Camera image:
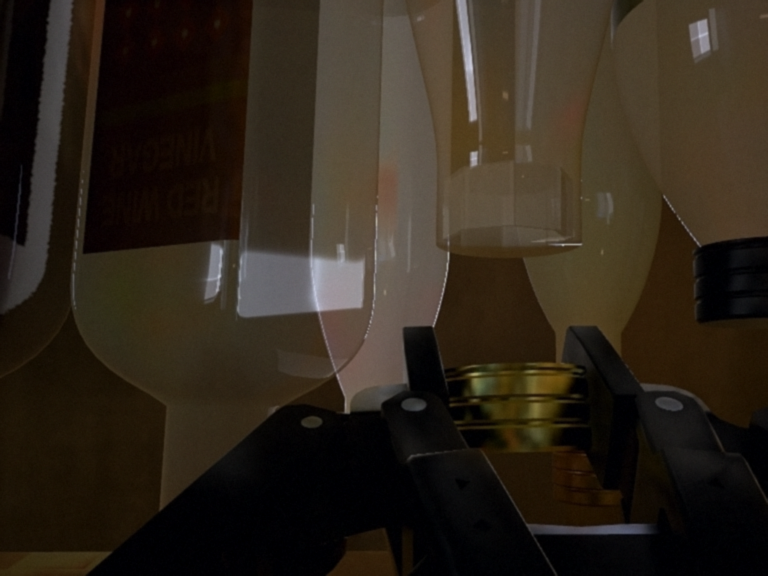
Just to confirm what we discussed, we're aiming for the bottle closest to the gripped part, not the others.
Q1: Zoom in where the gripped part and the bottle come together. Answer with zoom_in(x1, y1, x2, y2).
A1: zoom_in(330, 180, 650, 500)
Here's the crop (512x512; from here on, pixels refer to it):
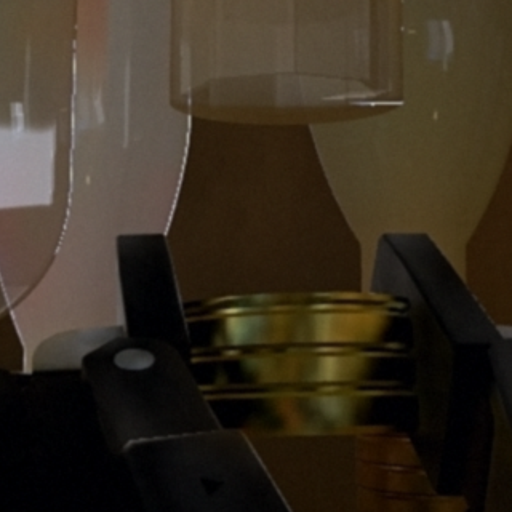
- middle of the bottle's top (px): x=284, y=103
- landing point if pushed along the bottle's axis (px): x=285, y=110
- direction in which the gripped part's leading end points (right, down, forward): [-0.02, -0.98, 0.22]
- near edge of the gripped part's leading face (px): x=284, y=292
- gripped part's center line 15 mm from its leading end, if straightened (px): x=284, y=413
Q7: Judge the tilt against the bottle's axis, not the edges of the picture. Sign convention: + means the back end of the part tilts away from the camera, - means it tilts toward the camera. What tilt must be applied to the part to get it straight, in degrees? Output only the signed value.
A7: +4
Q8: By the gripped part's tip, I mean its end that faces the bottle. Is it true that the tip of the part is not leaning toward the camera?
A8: Yes
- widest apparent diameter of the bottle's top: 234 px
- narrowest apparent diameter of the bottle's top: 47 px
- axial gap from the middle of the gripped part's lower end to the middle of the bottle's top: 28.0 mm
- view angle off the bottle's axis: 78°
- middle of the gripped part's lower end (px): x=284, y=305
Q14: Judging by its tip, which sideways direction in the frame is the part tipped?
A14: Left
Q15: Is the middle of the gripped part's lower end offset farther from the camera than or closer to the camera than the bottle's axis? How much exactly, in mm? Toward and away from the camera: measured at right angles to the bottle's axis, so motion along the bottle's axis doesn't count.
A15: farther, 4.9 mm
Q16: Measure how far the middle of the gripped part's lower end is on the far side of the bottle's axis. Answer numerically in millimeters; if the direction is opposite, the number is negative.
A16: 4.9
